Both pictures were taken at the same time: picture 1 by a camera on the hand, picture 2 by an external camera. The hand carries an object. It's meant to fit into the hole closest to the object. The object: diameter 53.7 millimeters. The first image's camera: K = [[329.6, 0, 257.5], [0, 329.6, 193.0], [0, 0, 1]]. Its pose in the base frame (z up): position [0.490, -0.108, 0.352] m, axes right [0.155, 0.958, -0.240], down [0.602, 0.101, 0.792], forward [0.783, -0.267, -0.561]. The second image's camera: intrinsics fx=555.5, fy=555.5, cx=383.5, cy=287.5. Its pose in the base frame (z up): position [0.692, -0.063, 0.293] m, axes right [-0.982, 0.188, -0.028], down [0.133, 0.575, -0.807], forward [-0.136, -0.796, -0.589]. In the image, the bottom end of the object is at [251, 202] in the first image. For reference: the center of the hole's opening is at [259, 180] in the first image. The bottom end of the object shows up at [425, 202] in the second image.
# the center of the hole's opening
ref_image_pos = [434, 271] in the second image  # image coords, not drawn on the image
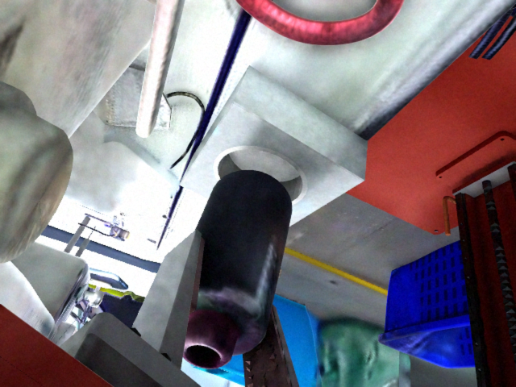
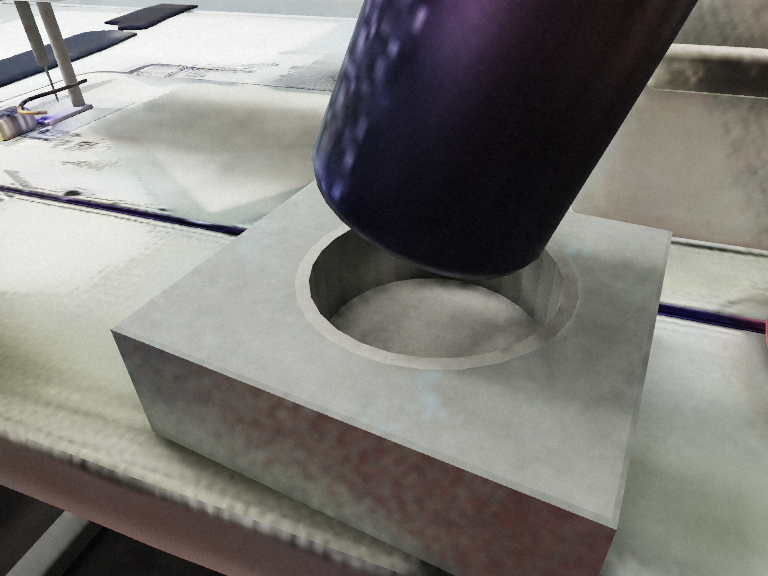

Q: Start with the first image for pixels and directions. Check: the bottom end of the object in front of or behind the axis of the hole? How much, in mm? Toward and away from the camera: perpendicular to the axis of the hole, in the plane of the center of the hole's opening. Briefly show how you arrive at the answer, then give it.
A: The first image: leading end at [251, 202], hole at [259, 180]
The second image: leading end at [425, 202], hole at [434, 271]
Let g be the gap along the axis, d the offset away from the first image's camera, and s the offset to the right in the first image
s ≈ -0.3 mm
In the first image it looks 15.9 mm out along the axis: 0.8 g + 0.59 d = 15.9
In the second image it looks -2.5 mm across the axis (right is positive): -1.0 d - 0.06 s = -2.5
Solving: g = 18.0 mm, d = 2.5 mm
So: 2.5 mm behind

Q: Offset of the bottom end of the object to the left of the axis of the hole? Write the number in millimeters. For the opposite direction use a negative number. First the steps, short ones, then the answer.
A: Leading end at [251, 202], hole at [259, 180]
Gap along the axis ≈ 17.9 mm
Pushed straight in, it lands at [258, 182]
Its miss has a component of 0.5 px to the left
Scale that way ≈ 1.45 px/mm
Offset = 0.5 / 1.45 = 0.3 mm
So: 0.3

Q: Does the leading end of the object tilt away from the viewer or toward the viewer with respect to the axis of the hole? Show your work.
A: If it were straight, the object would be seen about 58° from end-on
It's seen about 36° from end-on
Its tail end leans 58 - 36 = 22° toward the viewer, so its leading end points away from the viewer
So: away
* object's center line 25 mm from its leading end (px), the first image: [244, 226]
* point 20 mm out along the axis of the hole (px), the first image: [252, 203]
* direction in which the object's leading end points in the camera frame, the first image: [0.16, -0.53, 0.83]
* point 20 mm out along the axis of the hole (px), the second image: [436, 195]
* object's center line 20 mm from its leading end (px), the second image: [464, 120]
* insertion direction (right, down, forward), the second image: [0.03, 0.81, 0.59]
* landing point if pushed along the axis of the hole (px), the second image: [423, 270]

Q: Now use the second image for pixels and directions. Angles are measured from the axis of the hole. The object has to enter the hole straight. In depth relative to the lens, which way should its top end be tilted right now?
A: Away from the lens

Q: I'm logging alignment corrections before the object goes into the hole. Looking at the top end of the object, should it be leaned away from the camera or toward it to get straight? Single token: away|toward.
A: away

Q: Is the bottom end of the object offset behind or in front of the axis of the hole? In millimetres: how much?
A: 0.5 mm behind
